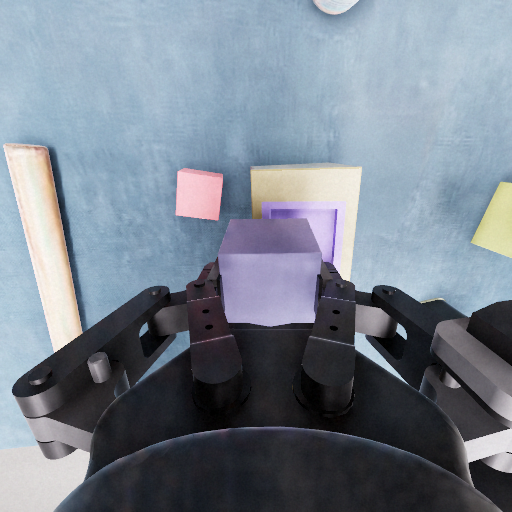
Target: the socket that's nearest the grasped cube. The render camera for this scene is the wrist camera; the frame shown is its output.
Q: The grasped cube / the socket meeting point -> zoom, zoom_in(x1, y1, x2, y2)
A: zoom_in(190, 110, 400, 320)
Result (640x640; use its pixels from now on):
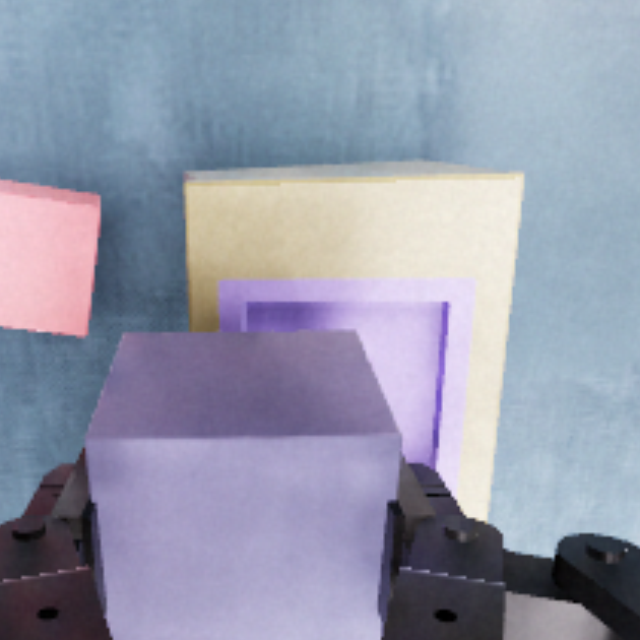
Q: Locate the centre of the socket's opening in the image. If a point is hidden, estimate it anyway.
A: (339, 400)
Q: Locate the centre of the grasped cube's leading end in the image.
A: (239, 435)
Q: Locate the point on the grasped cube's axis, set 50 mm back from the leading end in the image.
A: (242, 567)
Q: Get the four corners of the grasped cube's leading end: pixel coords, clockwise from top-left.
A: (122, 332), (357, 328), (343, 526), (137, 527)
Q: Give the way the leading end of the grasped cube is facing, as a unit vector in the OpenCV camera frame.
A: [0.03, -0.46, 0.89]
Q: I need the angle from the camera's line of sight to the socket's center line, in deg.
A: 17 degrees
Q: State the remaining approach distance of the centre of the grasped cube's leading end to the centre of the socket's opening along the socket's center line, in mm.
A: Hard to tell from this far: roughly 21 to 42 mm. A closer look would help.
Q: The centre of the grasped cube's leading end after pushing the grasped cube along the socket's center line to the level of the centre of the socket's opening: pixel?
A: (253, 398)
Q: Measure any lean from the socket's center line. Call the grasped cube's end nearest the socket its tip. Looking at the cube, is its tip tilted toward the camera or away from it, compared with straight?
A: toward
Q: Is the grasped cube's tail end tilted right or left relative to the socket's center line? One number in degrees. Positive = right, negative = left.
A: +8
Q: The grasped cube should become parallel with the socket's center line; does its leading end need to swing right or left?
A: Right
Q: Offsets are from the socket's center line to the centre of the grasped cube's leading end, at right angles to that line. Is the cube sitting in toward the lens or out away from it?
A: out
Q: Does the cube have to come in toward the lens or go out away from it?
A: in
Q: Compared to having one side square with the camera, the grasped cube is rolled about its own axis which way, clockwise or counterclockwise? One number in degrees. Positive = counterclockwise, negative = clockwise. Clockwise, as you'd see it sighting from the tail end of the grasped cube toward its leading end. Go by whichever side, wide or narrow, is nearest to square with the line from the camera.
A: -1
